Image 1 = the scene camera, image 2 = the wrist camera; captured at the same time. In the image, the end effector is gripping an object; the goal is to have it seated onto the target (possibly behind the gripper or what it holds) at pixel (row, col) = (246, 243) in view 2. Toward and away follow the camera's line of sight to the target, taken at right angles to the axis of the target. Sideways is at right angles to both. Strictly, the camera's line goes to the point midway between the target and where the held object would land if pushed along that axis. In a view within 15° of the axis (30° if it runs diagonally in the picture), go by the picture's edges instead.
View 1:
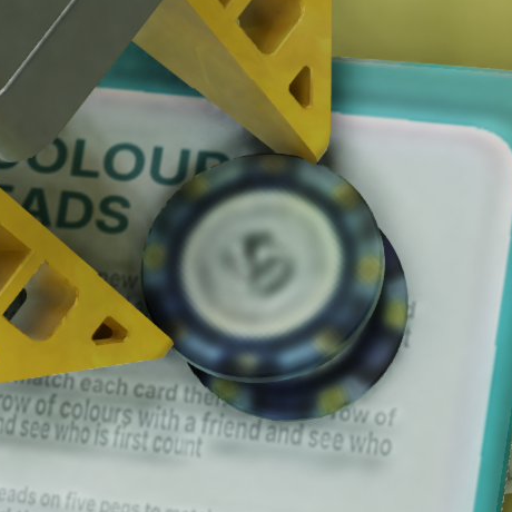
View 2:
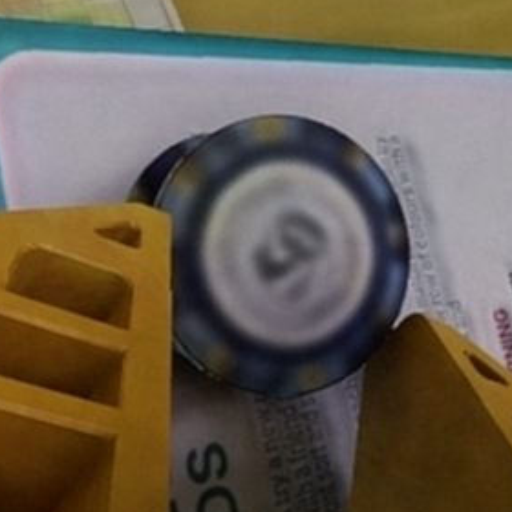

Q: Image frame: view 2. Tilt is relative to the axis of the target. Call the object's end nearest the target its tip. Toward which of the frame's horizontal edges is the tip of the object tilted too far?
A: Toward the top edge

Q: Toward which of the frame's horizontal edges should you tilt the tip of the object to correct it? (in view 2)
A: Toward the bottom edge

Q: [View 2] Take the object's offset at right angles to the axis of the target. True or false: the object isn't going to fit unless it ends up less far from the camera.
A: False

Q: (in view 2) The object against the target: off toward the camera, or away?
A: toward the camera

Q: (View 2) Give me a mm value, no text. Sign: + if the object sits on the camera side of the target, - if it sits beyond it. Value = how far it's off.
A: 3

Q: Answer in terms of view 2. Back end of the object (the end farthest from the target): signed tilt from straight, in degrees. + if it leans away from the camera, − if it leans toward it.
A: -12°

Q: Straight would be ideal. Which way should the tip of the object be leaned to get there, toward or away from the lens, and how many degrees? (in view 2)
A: Toward the lens, 12°

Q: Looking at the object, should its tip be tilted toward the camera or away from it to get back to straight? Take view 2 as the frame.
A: toward

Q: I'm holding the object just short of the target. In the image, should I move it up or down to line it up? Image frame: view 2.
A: up
